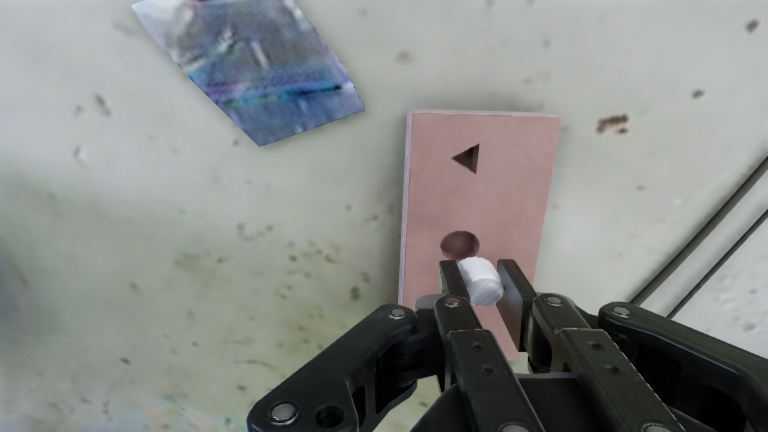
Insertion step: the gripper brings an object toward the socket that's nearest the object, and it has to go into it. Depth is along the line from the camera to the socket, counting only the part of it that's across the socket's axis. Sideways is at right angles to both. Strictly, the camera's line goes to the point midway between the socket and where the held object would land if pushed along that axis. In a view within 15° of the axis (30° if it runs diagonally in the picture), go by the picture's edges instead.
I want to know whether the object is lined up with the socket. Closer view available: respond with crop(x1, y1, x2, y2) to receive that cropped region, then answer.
crop(420, 210, 530, 320)
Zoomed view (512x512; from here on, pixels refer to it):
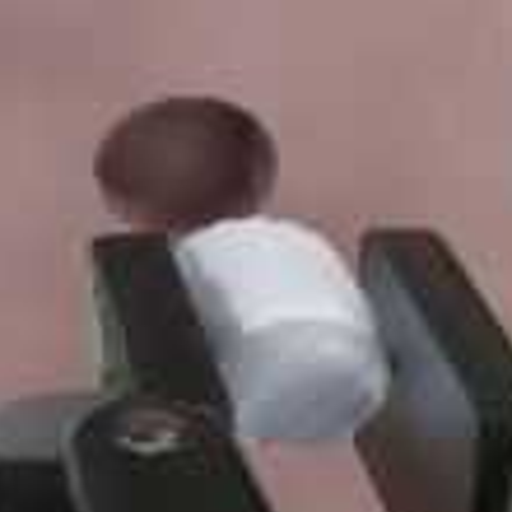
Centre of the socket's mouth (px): (185, 170)
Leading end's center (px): (247, 295)
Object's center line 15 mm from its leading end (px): (294, 376)
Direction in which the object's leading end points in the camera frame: [-0.05, -0.33, 0.94]
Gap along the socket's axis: 32.4 mm
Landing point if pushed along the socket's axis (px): (175, 158)
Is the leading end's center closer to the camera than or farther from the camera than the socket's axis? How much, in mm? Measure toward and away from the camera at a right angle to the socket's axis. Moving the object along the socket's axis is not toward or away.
Closer, 1.8 mm
